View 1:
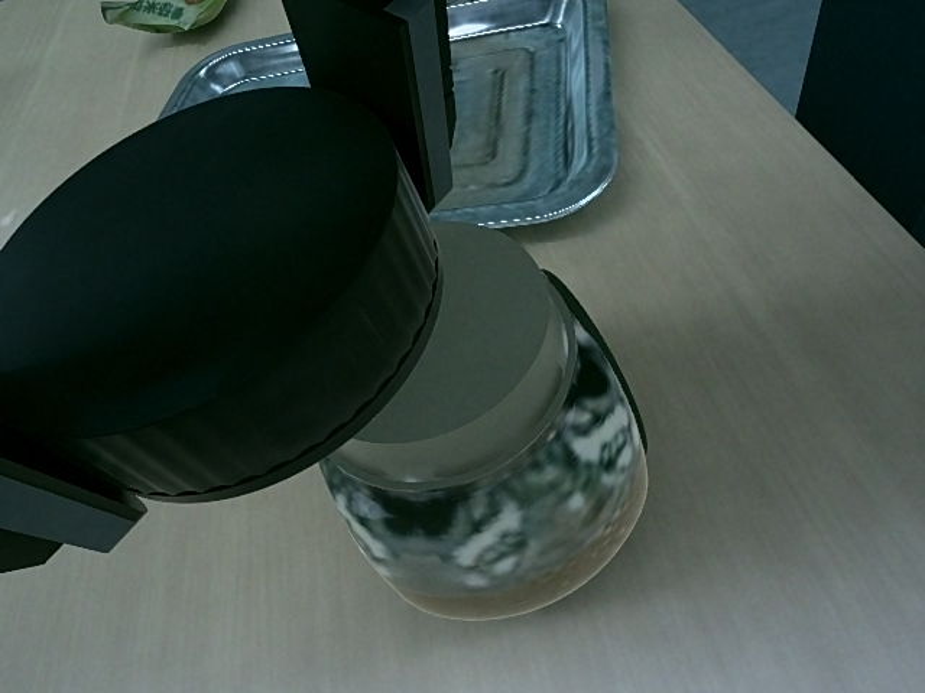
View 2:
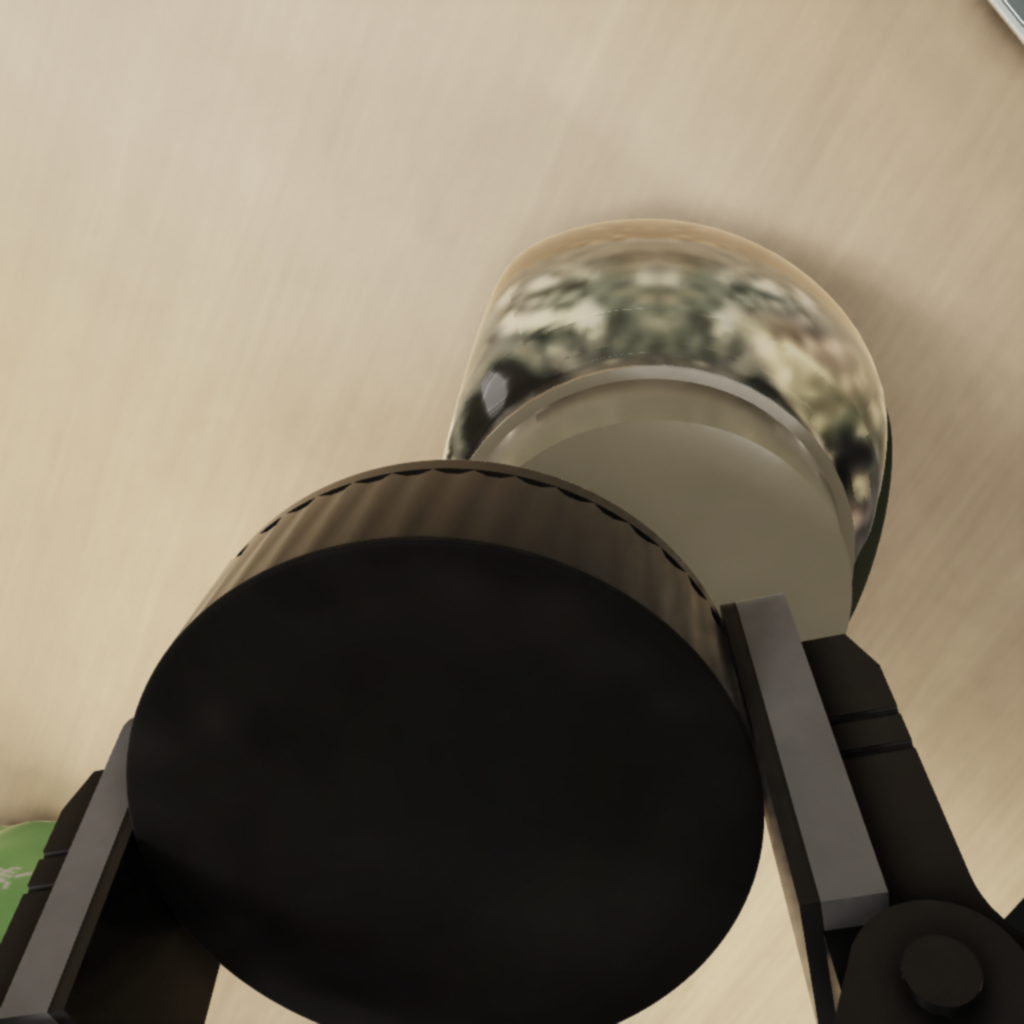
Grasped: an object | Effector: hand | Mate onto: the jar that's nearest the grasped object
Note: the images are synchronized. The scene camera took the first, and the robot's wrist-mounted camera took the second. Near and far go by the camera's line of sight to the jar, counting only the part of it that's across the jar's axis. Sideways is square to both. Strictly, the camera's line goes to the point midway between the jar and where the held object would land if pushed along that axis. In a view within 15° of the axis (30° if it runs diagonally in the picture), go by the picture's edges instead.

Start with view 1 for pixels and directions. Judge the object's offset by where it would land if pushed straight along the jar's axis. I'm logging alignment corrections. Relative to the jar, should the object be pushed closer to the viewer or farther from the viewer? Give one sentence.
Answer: It should be pushed farther from the viewer.

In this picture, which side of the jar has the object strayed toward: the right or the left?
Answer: It has strayed toward the left.

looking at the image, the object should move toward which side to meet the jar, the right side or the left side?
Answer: the right side
